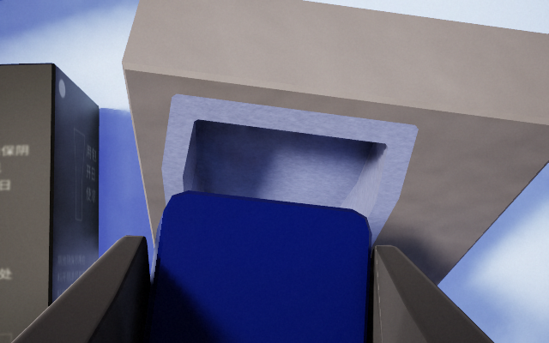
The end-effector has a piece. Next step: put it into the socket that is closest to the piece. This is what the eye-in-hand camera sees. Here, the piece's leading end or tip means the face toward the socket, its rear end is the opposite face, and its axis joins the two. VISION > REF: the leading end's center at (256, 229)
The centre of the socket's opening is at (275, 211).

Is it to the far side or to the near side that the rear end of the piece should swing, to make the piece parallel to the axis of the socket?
near side

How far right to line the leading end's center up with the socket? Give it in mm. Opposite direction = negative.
3

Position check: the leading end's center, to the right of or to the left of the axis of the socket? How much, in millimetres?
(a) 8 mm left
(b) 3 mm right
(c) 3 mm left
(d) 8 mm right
c

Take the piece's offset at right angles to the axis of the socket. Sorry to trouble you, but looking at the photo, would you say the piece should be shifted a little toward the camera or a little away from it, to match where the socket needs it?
away

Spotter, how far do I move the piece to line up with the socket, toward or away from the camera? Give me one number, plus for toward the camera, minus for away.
-11 mm

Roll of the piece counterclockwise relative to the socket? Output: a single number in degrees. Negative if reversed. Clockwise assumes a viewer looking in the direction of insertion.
-2

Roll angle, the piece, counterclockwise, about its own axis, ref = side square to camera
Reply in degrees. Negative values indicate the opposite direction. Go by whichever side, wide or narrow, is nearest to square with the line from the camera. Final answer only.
-4

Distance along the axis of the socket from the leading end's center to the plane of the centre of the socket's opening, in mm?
9 mm

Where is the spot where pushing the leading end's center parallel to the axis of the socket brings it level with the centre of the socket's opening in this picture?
(262, 181)
